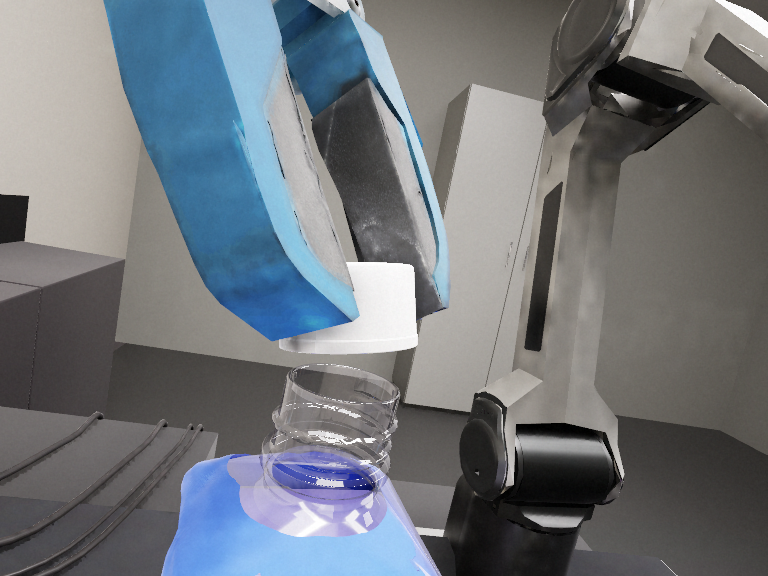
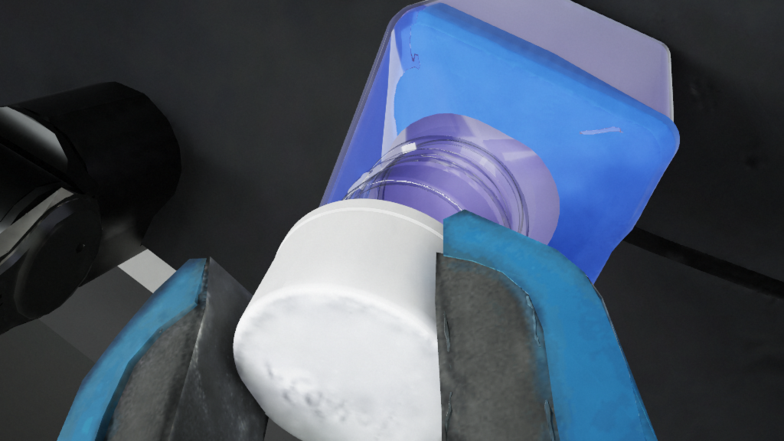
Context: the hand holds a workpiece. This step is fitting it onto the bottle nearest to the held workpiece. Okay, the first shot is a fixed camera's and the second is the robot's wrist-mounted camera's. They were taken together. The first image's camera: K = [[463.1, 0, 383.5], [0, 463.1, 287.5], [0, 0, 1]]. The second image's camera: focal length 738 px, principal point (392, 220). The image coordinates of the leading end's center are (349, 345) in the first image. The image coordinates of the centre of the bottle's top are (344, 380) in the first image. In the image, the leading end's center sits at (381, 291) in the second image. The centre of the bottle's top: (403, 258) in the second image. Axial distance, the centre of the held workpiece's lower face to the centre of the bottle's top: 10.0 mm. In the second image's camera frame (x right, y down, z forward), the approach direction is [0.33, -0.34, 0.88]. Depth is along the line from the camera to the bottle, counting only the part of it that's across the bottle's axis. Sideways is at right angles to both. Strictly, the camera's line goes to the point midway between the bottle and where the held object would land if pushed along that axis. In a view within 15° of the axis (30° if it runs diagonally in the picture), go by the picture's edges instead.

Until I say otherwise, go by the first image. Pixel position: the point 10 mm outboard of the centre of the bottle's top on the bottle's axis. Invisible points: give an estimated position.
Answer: (351, 347)
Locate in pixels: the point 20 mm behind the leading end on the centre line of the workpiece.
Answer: (348, 277)
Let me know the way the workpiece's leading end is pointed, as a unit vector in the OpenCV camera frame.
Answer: [0.01, 1.00, -0.01]
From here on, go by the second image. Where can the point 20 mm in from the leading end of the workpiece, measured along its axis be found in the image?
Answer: (349, 368)
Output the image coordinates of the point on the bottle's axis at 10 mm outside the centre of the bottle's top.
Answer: (386, 279)
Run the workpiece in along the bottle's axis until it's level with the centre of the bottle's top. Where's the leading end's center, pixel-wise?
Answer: (398, 269)
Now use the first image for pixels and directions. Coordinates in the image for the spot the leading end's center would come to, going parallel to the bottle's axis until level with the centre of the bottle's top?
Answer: (342, 377)
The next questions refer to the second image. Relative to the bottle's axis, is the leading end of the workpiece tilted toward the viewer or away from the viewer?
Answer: toward
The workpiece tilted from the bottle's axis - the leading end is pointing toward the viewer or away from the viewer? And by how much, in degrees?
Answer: toward, 8.5°
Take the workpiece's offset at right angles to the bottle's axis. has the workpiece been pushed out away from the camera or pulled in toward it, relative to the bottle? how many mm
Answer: pushed out away from the camera, 2.7 mm
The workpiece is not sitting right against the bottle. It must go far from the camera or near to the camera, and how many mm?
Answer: Near to the camera, by 2.7 mm.
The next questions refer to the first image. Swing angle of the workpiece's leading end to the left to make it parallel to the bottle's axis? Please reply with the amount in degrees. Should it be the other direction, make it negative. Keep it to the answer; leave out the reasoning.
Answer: 11.4
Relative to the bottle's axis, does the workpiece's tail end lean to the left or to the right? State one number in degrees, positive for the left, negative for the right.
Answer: 11.4
